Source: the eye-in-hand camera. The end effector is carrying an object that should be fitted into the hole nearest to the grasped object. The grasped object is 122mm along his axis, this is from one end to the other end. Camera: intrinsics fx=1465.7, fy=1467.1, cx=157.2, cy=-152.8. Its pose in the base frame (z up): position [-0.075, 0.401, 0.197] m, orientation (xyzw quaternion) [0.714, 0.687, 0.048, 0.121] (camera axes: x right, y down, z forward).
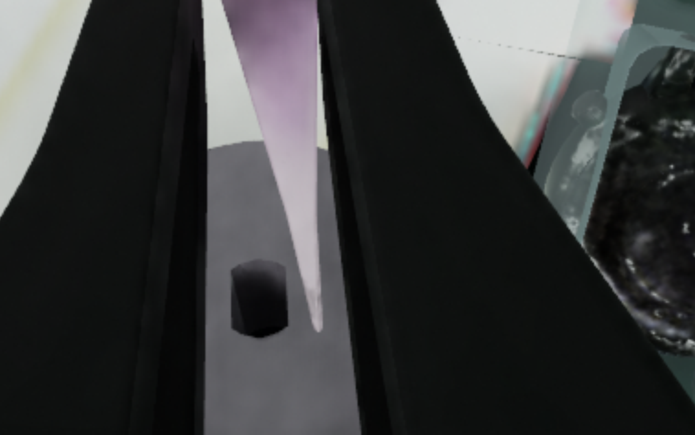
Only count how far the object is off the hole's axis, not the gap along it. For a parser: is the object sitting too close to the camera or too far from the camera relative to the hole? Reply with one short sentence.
It is too close to the camera.
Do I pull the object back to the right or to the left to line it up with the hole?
left
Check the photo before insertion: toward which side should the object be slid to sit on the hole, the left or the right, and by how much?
The left, 6.4 mm
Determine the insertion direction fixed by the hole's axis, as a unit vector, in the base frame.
[0.84, 0.06, -0.54]
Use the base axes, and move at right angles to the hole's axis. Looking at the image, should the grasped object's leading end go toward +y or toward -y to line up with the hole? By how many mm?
7.5 mm -y
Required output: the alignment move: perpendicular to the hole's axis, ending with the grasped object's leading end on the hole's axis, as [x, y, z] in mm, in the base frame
[-2.9, -7.5, -5.2]
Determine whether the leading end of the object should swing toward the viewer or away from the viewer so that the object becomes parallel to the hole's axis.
away
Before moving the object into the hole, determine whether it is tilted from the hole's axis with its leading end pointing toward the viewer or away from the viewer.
toward
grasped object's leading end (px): [317, 307]
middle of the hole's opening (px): [258, 298]
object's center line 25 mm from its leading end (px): [297, 178]
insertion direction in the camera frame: [0.15, 0.68, 0.72]
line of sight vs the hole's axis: 27°
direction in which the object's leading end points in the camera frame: [0.15, 0.73, 0.67]
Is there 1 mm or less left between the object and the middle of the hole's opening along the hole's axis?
no
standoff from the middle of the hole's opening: 9.6 mm
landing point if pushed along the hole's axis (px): [323, 345]
